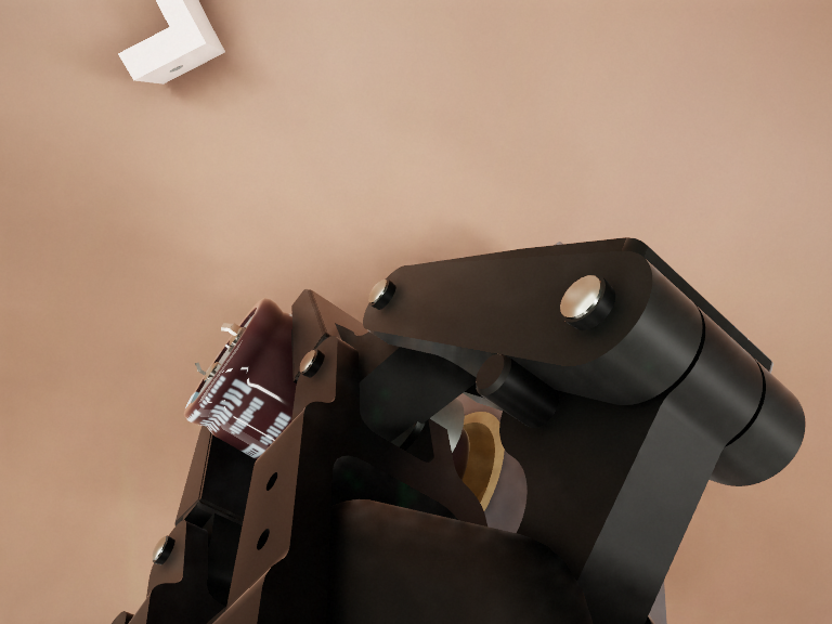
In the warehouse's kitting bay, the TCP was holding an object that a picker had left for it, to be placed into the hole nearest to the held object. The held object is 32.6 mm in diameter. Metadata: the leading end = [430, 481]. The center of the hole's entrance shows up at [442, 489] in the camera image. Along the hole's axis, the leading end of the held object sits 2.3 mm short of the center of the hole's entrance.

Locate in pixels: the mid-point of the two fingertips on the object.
[291, 377]

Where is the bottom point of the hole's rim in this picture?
[401, 558]

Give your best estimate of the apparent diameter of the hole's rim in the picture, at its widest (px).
158

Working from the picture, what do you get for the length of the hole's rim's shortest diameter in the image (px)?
71

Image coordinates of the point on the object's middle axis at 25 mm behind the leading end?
[350, 432]

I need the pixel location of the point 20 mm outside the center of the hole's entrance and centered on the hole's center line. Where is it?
[379, 448]

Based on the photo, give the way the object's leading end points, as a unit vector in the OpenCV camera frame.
[0.78, 0.56, 0.28]

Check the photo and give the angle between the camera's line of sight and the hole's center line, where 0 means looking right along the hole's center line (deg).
63

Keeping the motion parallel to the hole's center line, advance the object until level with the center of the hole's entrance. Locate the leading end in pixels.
[437, 486]

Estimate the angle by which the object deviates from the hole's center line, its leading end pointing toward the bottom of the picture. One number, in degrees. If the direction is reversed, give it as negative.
-1

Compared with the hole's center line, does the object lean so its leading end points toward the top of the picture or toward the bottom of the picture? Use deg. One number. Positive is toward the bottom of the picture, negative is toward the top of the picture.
-1

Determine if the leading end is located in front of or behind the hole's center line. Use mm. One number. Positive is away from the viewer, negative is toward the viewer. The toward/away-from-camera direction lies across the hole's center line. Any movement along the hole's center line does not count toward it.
3.3
